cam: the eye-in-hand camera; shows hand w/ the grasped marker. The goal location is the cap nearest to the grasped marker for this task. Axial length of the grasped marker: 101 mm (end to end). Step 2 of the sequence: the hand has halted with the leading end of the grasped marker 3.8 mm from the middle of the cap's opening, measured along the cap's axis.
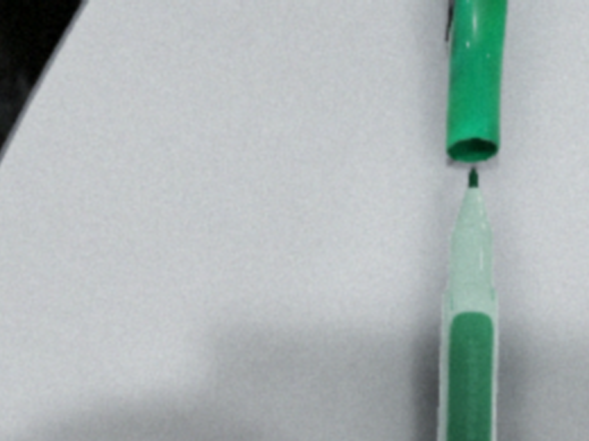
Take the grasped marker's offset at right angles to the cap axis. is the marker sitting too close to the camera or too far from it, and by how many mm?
too close to the camera, 1.9 mm
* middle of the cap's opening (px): (472, 150)
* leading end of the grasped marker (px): (473, 164)
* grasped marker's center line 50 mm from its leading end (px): (467, 426)
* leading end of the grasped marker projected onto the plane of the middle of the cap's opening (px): (473, 145)
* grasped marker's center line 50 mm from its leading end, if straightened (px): (470, 427)
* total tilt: 1 deg
